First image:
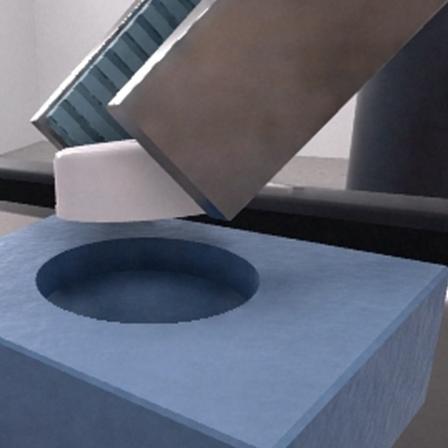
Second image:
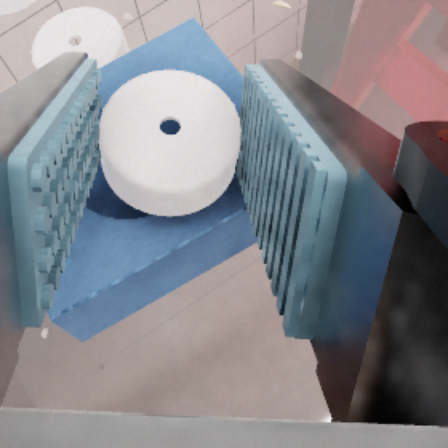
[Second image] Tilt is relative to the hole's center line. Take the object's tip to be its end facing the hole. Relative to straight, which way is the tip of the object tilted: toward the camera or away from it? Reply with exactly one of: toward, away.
away
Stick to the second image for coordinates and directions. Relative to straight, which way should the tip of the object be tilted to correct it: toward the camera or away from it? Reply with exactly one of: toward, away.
toward
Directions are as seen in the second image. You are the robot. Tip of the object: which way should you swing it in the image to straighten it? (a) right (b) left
a
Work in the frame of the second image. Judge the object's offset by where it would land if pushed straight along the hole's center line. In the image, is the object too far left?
No
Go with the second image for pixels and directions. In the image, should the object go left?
Yes
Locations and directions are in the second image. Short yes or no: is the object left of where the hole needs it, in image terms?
No
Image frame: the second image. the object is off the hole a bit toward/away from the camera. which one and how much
toward, 8 mm
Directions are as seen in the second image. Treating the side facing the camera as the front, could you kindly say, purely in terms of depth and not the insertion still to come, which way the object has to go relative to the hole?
Toward the back
